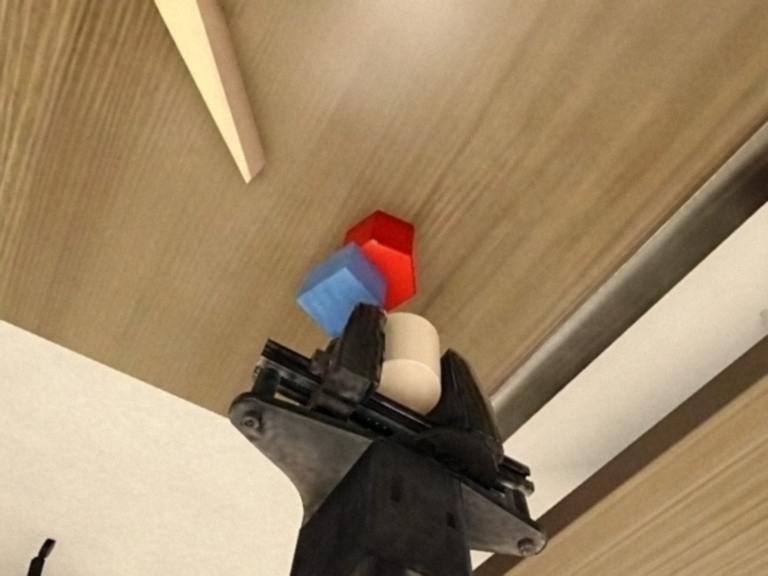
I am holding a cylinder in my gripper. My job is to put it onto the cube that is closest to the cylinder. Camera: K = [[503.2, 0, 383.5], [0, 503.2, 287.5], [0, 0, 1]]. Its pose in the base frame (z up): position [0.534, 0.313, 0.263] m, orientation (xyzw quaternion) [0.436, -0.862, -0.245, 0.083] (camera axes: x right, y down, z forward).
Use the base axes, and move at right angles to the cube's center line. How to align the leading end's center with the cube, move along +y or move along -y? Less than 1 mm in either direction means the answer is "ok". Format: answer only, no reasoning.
+y
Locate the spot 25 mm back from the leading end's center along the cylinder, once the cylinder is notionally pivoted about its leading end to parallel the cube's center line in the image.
[399, 383]
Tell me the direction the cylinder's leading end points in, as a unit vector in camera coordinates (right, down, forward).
[0.07, -0.51, 0.86]
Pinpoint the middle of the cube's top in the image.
[339, 305]
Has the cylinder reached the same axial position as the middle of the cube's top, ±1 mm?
No
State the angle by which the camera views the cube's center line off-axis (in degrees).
33°
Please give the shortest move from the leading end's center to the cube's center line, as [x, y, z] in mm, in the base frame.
[17.0, 24.6, 0.0]
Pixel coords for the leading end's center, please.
[402, 342]
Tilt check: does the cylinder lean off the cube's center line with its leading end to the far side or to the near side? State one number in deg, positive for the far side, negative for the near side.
-1
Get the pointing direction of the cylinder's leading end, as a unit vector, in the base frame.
[0.01, -0.01, -1.00]
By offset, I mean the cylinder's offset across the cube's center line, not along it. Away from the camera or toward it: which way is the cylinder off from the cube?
toward
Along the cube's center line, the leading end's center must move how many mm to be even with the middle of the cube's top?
29 mm
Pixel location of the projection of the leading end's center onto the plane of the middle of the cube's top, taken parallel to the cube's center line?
[404, 305]
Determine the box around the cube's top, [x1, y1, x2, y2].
[294, 265, 384, 341]
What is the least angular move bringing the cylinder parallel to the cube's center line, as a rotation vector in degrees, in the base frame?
[1, 1, 0]
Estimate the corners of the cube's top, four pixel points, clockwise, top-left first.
[294, 300], [345, 265], [384, 310], [333, 341]
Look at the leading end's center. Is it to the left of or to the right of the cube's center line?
Right
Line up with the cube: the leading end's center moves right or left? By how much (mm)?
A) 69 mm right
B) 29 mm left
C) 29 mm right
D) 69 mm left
B
